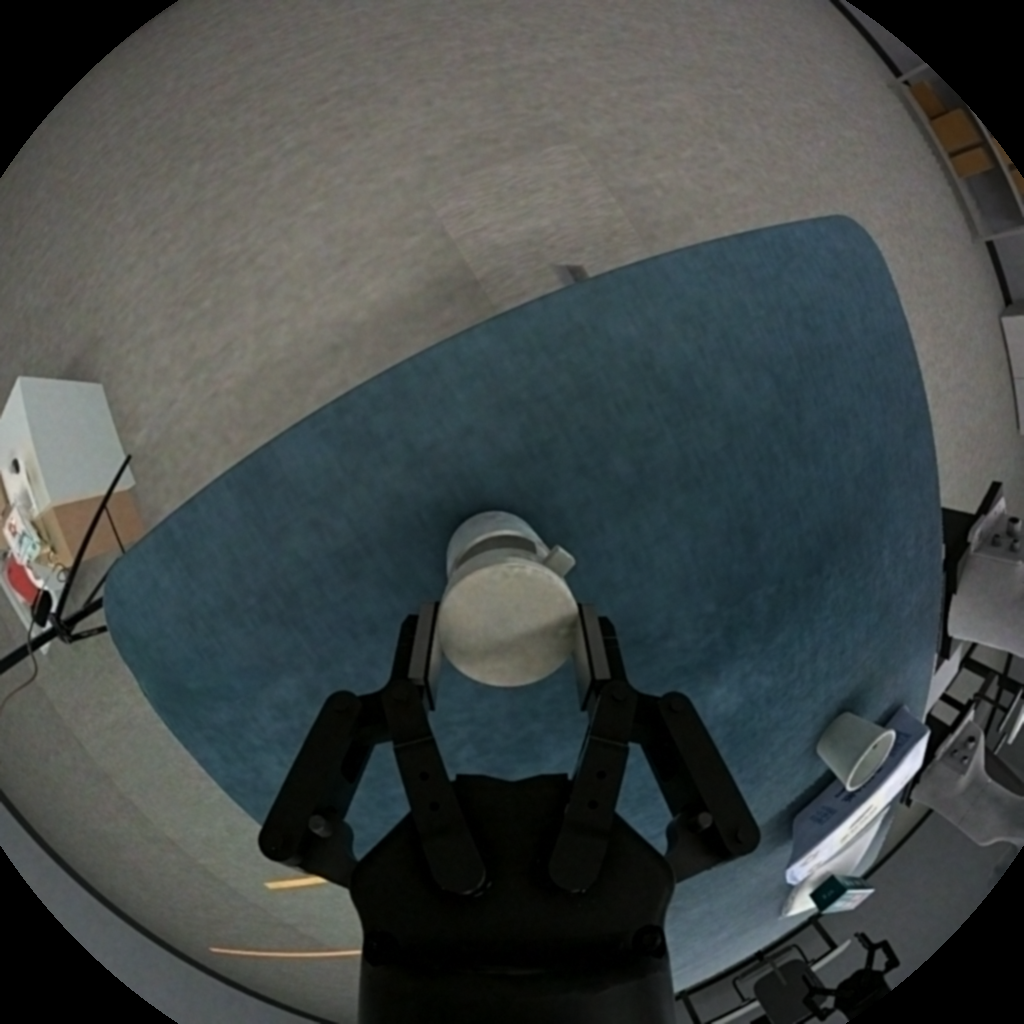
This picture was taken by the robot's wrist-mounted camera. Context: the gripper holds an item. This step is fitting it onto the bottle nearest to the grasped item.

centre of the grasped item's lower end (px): (507, 607)
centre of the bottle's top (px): (504, 586)
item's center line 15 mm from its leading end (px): (508, 625)
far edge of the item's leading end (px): (525, 657)
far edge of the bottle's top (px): (522, 633)
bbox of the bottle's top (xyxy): [447, 530, 560, 637]
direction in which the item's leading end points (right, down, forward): [-0.03, -0.25, 0.97]
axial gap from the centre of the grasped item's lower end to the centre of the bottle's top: 6 mm
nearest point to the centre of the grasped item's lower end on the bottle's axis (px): (506, 591)
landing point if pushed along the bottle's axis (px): (505, 602)
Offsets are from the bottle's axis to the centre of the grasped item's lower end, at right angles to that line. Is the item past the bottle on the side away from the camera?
Yes
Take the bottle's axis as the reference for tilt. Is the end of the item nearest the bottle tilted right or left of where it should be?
right
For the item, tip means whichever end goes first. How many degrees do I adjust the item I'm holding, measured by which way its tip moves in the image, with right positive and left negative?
-7.4°
